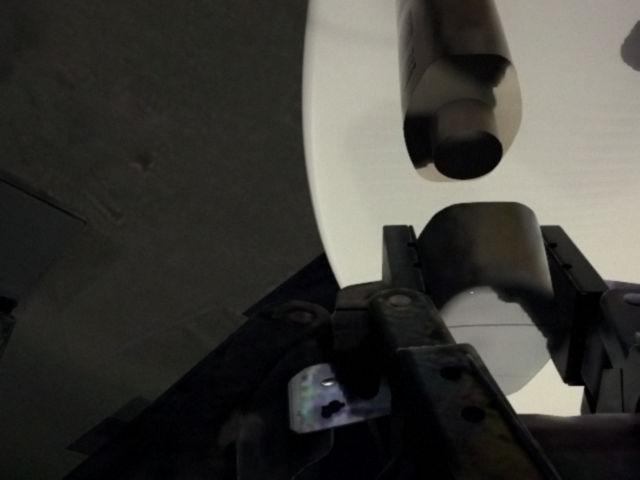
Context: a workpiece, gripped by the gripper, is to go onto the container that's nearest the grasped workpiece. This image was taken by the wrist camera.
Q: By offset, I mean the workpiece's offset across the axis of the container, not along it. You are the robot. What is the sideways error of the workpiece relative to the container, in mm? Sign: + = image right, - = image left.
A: -3.3 mm

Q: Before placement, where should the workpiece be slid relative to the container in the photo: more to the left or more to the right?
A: It should be slid more to the right.

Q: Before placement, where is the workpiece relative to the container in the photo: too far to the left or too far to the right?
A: It's too far to the left.

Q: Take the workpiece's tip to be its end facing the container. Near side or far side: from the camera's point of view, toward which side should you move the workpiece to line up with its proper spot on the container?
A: Near side

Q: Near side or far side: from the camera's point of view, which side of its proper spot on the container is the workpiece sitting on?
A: Far side
